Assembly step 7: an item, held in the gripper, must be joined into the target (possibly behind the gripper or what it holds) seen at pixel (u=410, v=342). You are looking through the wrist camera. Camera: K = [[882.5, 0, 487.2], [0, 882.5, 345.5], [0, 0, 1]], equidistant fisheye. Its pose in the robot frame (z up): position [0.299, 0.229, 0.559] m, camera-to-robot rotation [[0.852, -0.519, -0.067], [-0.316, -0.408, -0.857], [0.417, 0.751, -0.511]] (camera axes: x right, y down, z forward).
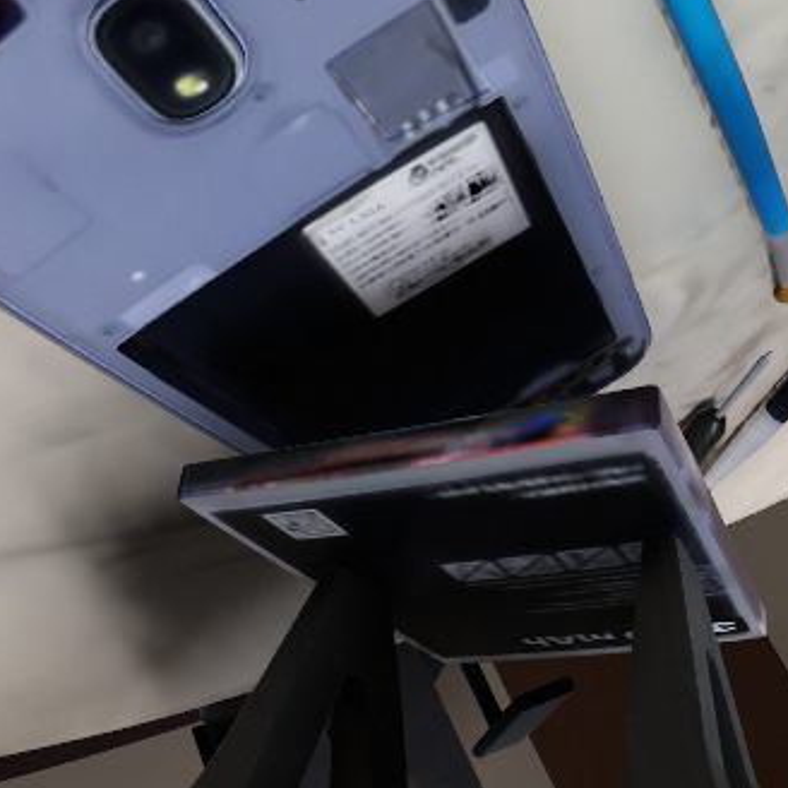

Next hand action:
Swing the item's tail end 27° right and 6° to the far side, pivoting on its leading end. Roll it 3° clockwise, as seen from its tail end. Move the item 2 mm to the far side. Then guide it straight in.
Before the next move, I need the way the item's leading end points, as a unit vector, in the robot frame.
[0.43, -0.17, -0.88]
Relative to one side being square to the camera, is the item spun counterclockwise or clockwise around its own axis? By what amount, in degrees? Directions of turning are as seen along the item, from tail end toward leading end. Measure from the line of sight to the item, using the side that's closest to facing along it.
23° counterclockwise
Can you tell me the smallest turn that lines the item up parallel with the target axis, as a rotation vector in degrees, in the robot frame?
[10, 26, 0]
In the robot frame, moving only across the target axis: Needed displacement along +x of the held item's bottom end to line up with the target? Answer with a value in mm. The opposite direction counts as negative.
0
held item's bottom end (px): [518, 555]
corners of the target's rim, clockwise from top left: [110, 348], [505, 91], [619, 338], [353, 498]
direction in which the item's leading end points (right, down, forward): [0.06, -0.82, 0.57]
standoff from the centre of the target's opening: 43 mm
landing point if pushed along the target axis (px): [408, 337]
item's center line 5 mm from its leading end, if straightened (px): [532, 584]
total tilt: 28°
